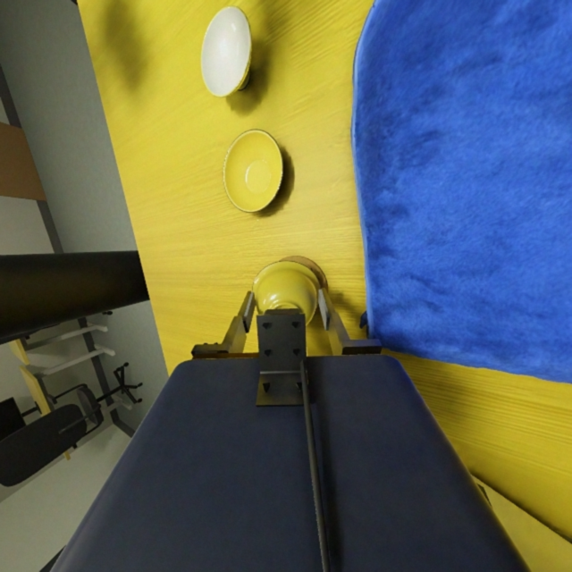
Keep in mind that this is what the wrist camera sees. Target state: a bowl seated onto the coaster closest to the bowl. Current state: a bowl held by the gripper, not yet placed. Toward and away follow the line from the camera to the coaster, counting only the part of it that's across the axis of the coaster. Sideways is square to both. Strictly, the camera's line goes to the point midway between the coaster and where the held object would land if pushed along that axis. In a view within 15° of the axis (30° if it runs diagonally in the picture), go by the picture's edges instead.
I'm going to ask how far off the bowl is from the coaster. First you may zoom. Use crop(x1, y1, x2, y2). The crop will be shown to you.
crop(200, 210, 350, 360)
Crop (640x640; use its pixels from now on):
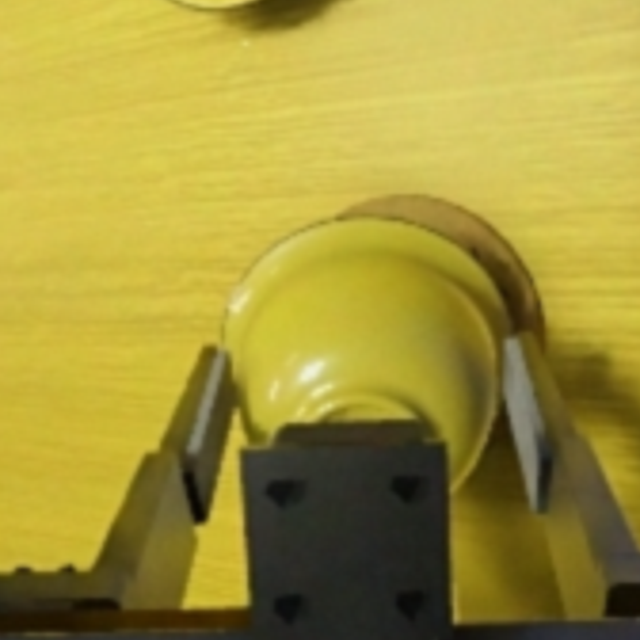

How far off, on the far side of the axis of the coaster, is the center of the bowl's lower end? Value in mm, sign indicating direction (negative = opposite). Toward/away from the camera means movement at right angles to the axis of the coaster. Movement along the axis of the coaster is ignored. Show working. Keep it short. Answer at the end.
Leading end at x=367, y=357, coaster at x=404, y=335
Gap along the axis ≈ 27.2 mm
Pushed straight on, it lands at x=402, y=336
Its miss has a component of 2.3 px away from the camera
Scale that way ≈ 2.6 px/mm
Offset = 2.3 / 2.6 = 0.9 mm
So: 0.9

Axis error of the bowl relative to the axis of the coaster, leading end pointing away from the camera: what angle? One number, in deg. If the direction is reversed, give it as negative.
16
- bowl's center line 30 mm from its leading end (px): x=366, y=405
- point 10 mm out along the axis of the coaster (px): x=392, y=342
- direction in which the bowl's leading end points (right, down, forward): [0.02, -0.40, 0.92]
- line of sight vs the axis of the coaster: 27 degrees
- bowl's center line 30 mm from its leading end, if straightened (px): x=320, y=385
